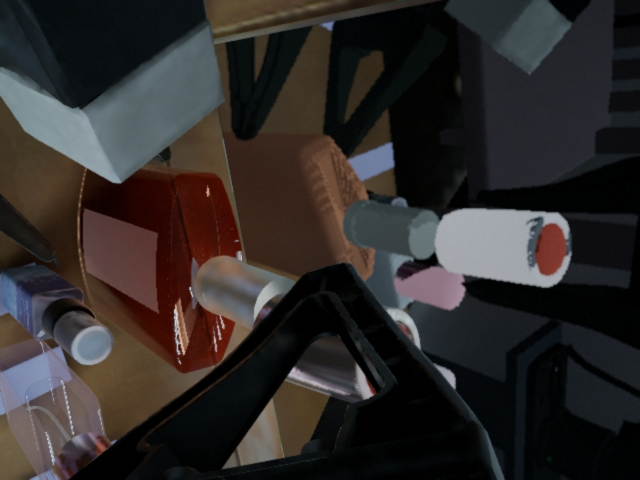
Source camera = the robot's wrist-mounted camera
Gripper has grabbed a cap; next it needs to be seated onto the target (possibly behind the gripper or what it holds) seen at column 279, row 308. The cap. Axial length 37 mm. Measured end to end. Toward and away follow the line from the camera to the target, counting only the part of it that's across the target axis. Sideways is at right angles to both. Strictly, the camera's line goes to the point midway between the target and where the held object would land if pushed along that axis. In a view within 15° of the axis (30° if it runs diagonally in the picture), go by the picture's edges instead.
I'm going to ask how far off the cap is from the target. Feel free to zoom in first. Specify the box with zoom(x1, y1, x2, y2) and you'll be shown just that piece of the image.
zoom(170, 210, 390, 430)
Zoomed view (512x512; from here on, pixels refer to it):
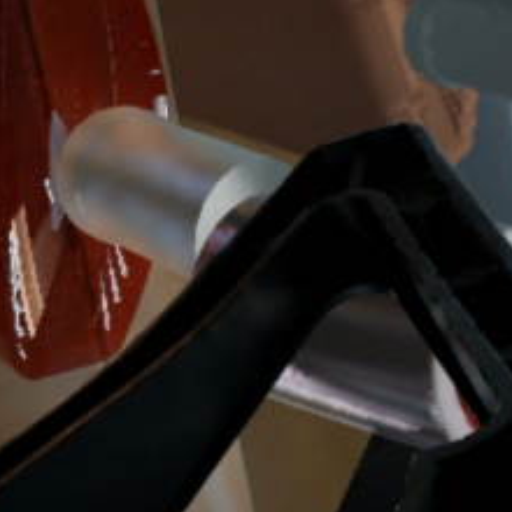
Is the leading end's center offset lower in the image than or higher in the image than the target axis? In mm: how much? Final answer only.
Lower, 5.8 mm
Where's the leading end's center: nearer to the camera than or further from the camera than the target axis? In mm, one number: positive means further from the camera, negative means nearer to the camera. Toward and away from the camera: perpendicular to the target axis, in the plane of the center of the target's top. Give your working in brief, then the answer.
Leading end at (267, 289), target at (255, 229)
Gap along the axis ≈ 9.1 mm
Pushed straight on, it lands at (221, 266)
Its miss has a component of 15.4 px nearer to the camera
Scale that way ≈ 6.21 px/mm
Offset = 15.4 / 6.21 = 2.5 mm
=> -2.5
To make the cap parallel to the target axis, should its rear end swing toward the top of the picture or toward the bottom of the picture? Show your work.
Leading end at (267, 289)
20 mm back along its center line: (392, 319)
If it were straight, that would be at (386, 346)
The difference has a component of 27.5 px toward the top of the picture
At about 9.79 px/mm, that's 27.5 / 9.79 = 2.8 mm
Its rear end leans asin(2.8 / 20) = 8° that way, so its leading end points toward the bottom of the picture
=> Down
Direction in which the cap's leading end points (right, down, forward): [-0.69, -0.03, 0.72]
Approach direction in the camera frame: [-0.66, -0.17, 0.73]
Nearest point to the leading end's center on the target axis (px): (302, 249)
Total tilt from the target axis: 8 deg
